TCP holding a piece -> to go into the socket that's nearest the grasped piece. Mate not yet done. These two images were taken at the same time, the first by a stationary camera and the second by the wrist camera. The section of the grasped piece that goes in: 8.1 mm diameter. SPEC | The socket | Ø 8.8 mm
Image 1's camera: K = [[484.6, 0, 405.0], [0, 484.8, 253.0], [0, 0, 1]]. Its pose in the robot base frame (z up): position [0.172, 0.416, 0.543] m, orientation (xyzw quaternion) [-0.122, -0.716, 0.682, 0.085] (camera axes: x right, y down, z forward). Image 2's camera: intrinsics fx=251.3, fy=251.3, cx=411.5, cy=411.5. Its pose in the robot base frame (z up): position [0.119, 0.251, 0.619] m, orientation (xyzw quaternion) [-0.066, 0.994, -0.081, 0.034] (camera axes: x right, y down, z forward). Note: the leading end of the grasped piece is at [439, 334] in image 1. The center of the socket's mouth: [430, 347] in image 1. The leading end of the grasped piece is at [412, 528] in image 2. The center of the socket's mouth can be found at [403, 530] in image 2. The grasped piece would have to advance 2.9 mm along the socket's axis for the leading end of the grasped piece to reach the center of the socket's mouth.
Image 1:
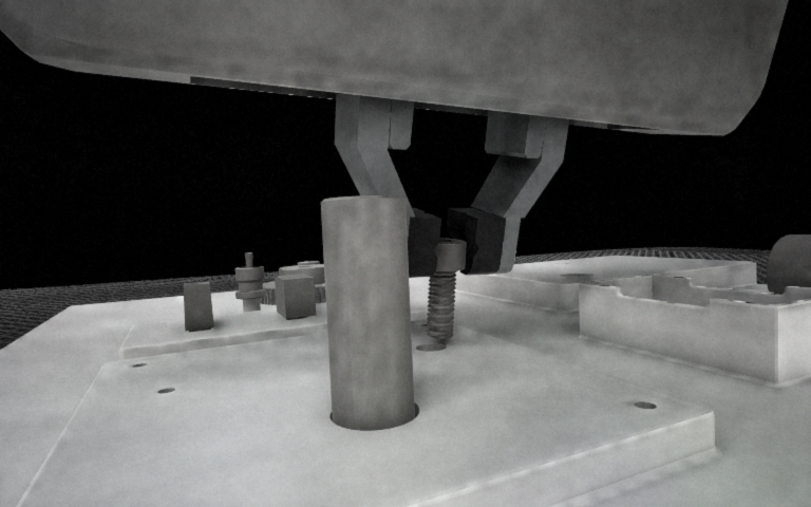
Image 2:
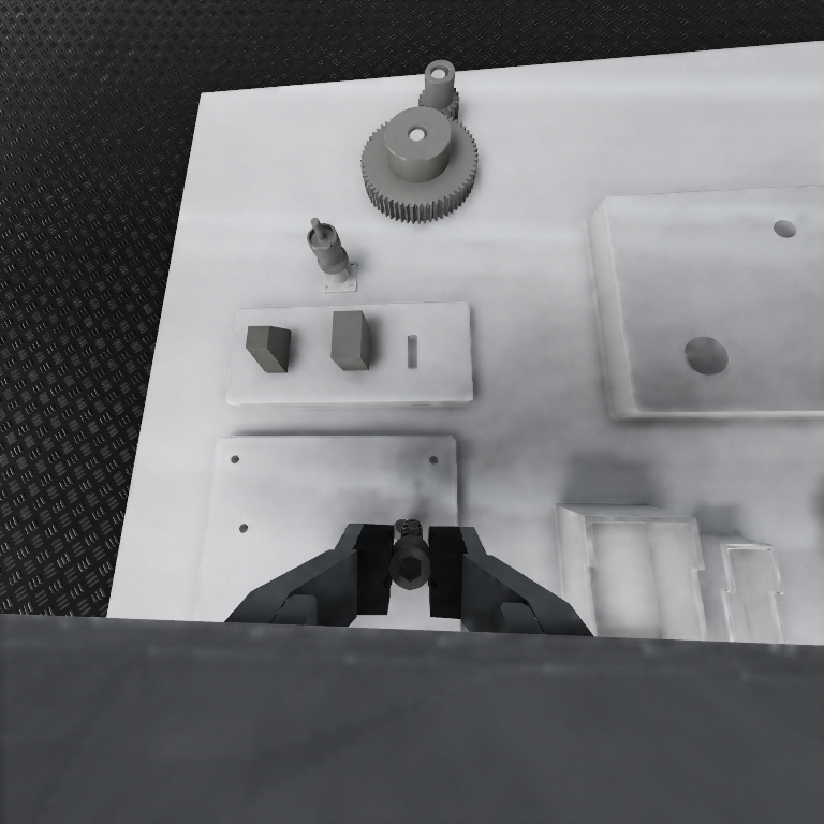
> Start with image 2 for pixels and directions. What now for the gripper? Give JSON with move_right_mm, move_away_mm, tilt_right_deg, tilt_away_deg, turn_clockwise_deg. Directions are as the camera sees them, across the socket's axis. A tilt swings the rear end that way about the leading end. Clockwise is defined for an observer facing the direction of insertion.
{"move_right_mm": -3.4, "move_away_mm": 2.6, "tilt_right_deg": -4, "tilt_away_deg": -6, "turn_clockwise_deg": 0}
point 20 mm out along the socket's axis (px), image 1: [428, 279]
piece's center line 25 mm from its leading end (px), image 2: [410, 562]
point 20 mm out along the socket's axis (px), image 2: [397, 548]
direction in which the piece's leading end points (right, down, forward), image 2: [0.02, 0.05, 1.00]
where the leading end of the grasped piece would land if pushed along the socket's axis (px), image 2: [412, 526]
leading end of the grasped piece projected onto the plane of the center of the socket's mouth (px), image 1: [439, 344]
